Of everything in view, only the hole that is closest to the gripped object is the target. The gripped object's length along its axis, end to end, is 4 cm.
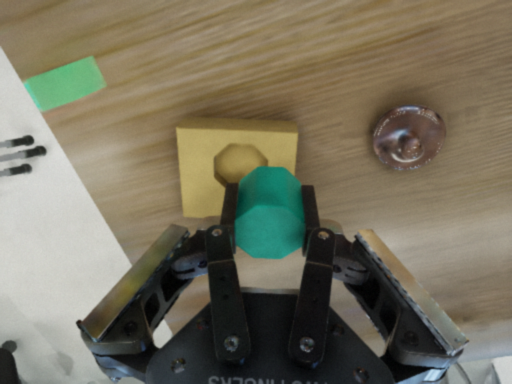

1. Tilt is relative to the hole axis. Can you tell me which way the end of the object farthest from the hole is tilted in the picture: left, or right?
Right

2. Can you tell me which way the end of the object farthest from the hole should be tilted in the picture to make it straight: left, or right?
Left

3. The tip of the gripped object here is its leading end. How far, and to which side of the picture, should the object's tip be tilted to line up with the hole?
2° to the right

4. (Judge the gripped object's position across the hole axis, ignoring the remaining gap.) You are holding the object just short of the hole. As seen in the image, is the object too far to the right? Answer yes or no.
Yes

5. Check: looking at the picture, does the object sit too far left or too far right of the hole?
Too far right

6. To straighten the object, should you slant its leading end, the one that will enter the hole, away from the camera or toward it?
away

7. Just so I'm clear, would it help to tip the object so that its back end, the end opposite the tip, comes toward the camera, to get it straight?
Yes

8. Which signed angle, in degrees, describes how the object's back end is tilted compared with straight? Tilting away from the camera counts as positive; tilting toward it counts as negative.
+6°
